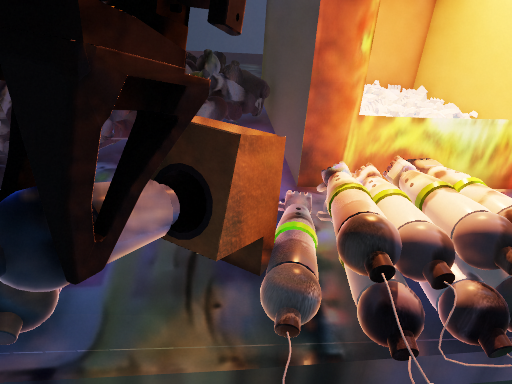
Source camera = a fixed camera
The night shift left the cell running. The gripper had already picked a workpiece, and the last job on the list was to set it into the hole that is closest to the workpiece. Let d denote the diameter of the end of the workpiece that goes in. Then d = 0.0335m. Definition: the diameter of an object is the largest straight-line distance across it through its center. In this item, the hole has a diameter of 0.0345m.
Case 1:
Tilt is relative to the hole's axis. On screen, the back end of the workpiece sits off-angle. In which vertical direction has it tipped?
Down
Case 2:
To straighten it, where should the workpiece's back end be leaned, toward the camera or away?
It should be leaned toward the camera.
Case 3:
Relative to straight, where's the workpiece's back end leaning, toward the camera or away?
It's leaning away from the camera.
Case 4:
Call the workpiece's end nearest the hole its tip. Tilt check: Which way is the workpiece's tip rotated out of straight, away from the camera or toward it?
The tip is rotated 2° toward the camera.
